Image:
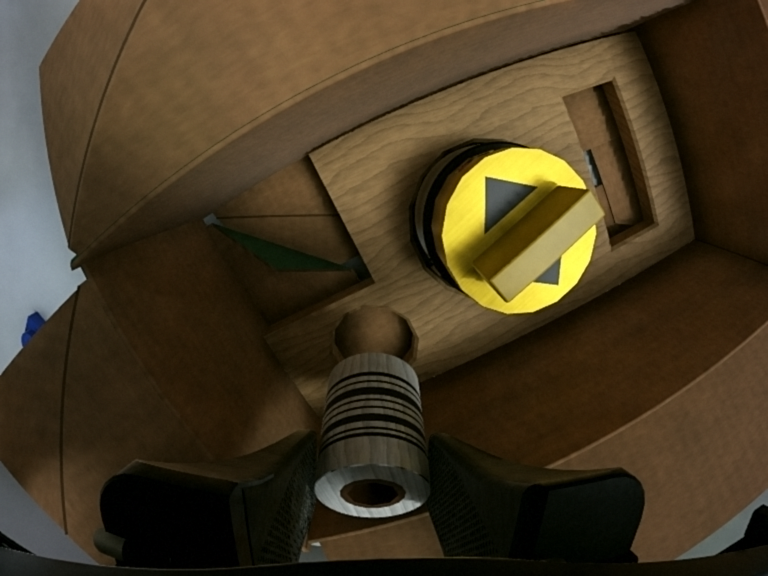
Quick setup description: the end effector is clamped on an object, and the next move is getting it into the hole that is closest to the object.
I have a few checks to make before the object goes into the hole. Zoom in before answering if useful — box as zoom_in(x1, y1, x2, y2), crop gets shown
zoom_in(240, 260, 540, 560)
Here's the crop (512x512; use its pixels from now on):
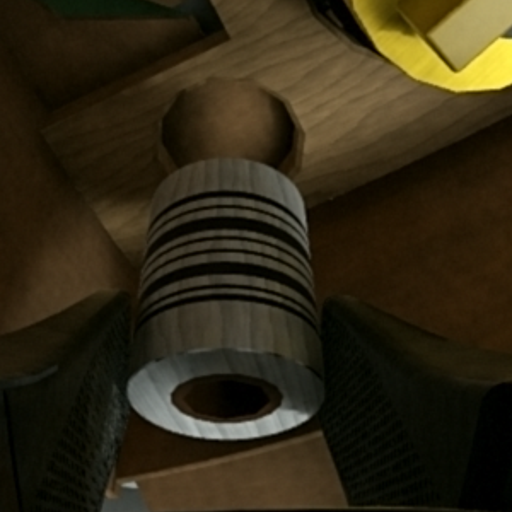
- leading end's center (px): (227, 215)
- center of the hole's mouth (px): (227, 148)
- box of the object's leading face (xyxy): [150, 157, 304, 264]
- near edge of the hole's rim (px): (228, 77)
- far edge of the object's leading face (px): (226, 264)
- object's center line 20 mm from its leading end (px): (226, 286)
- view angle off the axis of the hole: 28°
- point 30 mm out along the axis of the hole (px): (227, 211)
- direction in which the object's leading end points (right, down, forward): [-0.02, -0.50, 0.87]
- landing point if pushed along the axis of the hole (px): (227, 155)
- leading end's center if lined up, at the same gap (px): (227, 207)

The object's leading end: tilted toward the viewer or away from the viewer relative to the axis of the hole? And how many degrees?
toward, 11°

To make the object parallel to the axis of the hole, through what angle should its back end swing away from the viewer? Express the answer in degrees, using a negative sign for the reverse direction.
-11

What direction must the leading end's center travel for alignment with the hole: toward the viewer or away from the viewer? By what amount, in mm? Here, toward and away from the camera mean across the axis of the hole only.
toward, 2 mm

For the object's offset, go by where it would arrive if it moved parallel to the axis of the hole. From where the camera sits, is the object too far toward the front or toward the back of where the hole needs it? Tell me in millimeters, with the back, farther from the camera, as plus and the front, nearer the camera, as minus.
+2 mm
